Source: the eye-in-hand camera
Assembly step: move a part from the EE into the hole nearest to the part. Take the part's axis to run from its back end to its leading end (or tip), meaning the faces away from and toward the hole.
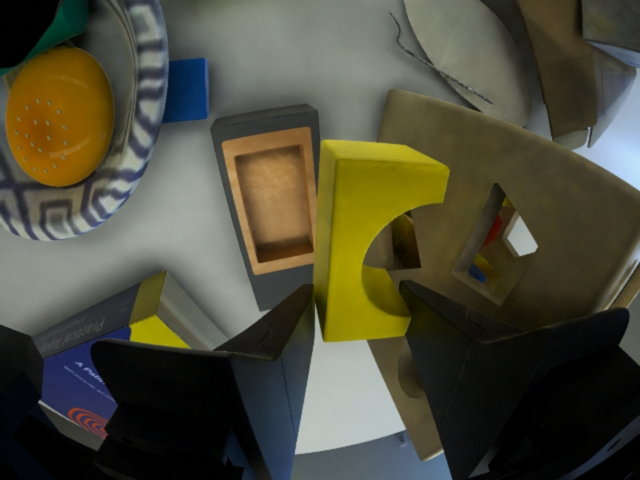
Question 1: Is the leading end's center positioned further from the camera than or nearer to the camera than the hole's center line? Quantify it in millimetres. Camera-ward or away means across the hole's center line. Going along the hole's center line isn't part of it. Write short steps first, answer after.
Leading end at [356, 223], hole at [277, 209]
Gap along the axis ≈ 44.4 mm
Pushed straight in, it lands at [325, 177]
Its miss has a component of 9.6 px nearer to the camera
Scale that way ≈ 1.79 px/mm
Offset = 9.6 / 1.79 = 5.4 mm
Answer: Nearer, 5.4 mm
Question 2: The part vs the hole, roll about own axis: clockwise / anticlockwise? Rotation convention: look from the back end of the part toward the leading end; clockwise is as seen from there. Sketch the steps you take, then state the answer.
Across its leading end, its midline runs from [315, 223] to [393, 223]
Matched to the hole, that would run from [315, 229] to [394, 218]
So it's rolled about 8° clockwise
Answer: Clockwise
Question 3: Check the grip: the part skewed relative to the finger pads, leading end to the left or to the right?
Left
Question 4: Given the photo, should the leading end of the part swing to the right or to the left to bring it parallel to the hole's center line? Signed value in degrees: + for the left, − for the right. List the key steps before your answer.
Leading end at [356, 223]
20 mm back along its center line: [370, 252]
If it were straight, that would be at [377, 256]
The difference has a component of 5.4 px to the left
At about 3.2 px/mm, that's 5.4 / 3.2 = 1.7 mm
Its back end leans asin(1.7 / 20) = 5° that way, so its leading end points to the right
Answer: 5
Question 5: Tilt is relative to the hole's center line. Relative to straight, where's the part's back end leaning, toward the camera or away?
It's leaning toward the camera.
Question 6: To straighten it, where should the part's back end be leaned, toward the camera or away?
It should be leaned away from the camera.
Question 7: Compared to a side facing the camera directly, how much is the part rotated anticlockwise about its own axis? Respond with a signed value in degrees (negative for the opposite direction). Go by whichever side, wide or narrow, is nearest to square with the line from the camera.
-31
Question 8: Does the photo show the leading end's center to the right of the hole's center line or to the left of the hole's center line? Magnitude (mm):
Right, 27.8 mm
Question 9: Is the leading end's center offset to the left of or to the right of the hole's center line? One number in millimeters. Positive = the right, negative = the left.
27.8
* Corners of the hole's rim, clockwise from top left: [232, 156], [303, 143], [314, 252], [258, 263]
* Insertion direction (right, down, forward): [-0.24, -0.55, 0.80]
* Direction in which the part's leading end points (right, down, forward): [-0.12, -0.49, 0.86]
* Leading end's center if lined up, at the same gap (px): [291, 264]
